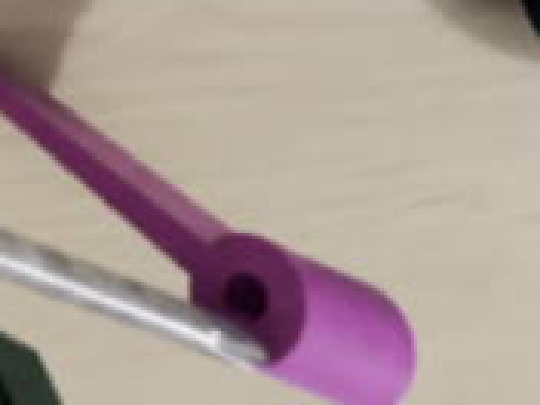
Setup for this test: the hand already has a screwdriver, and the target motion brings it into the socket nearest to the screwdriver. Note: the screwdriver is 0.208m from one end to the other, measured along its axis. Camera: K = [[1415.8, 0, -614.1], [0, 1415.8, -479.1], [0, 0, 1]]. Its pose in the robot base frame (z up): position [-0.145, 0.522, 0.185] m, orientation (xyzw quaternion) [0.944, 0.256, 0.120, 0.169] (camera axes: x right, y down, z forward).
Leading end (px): [265, 358]
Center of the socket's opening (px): [245, 298]
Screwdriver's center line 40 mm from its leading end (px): [62, 280]
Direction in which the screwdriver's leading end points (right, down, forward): [0.84, 0.44, 0.32]
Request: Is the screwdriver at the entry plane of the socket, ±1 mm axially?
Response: Yes
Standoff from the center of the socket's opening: 1 mm
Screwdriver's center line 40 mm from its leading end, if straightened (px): [62, 277]
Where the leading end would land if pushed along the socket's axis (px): [268, 359]
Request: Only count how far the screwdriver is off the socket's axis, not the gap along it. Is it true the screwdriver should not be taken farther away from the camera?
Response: No
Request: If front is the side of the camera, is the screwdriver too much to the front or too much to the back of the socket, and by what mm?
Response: Too much to the front, 5 mm.
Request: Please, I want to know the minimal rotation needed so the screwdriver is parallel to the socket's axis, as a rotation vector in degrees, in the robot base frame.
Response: [0, 0, 0]
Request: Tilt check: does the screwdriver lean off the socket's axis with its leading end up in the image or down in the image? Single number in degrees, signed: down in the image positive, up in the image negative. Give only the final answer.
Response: 0
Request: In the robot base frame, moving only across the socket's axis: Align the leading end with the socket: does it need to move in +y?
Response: Yes
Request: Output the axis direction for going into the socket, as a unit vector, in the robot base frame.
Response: [1.00, 0.00, 0.00]
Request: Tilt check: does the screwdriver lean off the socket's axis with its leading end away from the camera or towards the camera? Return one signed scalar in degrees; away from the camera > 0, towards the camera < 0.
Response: 0
